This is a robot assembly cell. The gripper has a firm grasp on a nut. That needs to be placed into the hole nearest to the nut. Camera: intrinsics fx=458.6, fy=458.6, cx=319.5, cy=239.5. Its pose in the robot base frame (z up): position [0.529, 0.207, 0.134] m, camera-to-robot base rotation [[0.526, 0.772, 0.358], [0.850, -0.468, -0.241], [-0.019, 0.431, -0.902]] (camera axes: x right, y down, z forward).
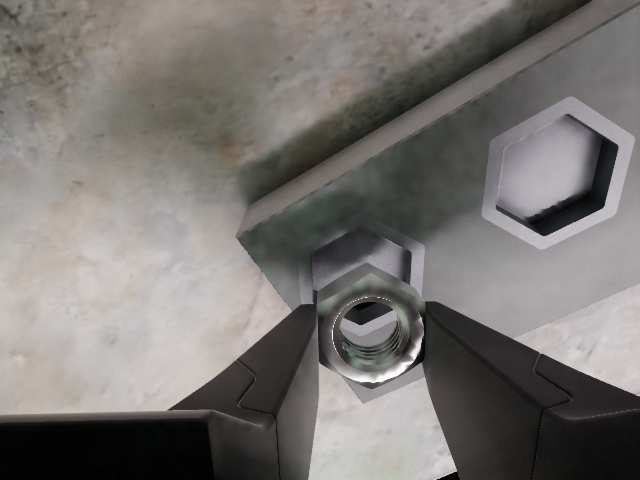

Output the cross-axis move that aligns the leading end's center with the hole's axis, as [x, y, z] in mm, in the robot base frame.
[-0.3, -0.2, 0.0]

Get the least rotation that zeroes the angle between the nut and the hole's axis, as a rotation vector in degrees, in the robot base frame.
[9, 13, 0]

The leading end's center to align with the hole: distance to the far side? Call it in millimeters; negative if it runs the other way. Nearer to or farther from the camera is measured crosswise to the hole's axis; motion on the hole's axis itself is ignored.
-0.2

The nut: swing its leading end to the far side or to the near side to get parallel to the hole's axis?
near side

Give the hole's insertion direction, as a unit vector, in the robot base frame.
[0.00, 0.00, -1.00]

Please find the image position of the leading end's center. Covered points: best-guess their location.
[366, 315]

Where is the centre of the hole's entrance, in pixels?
[360, 278]

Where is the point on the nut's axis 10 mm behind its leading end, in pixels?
[370, 330]

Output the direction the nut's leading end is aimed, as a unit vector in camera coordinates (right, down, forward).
[0.00, -0.18, 0.98]

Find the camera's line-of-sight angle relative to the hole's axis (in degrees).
31°

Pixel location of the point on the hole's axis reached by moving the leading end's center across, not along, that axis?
[365, 314]

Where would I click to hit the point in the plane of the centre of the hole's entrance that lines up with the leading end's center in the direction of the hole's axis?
[361, 278]
